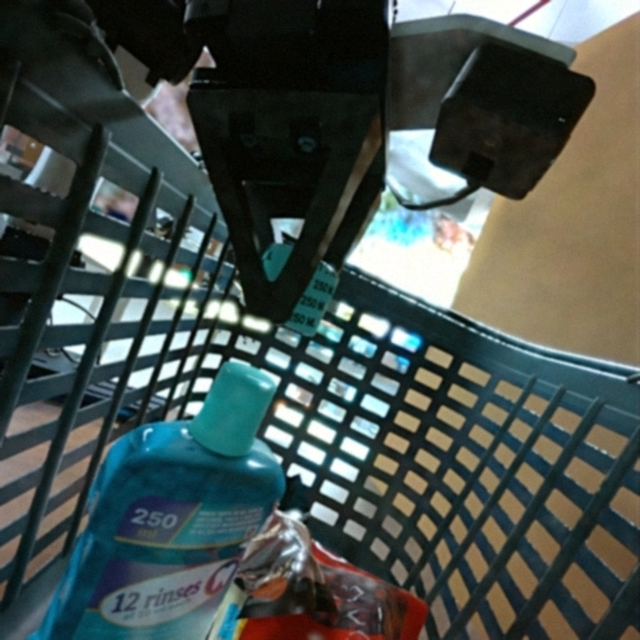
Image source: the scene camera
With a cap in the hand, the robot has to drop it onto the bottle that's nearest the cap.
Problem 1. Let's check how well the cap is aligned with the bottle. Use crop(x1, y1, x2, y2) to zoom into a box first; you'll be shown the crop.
crop(230, 290, 360, 420)
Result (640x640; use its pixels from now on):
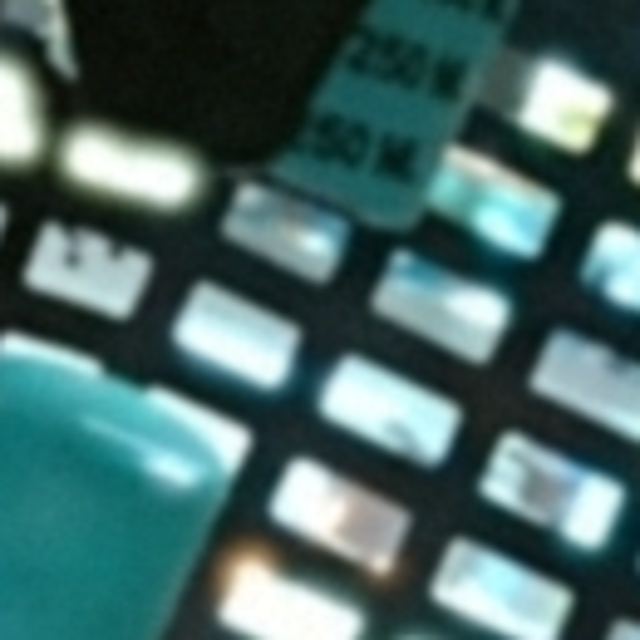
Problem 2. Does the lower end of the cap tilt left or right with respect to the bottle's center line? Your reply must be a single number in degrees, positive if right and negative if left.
-1
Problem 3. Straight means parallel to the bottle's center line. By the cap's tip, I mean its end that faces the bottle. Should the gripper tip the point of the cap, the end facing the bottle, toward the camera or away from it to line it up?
Away from it
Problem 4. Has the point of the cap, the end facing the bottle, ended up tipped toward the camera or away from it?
Toward the camera
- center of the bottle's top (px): (104, 411)
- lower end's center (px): (227, 153)
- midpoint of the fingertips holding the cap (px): (246, 157)
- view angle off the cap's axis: 89°
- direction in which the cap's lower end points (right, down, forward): [-0.44, 0.90, -0.05]
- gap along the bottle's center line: 24.1 mm
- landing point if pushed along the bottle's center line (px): (103, 412)
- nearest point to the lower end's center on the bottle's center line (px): (227, 152)
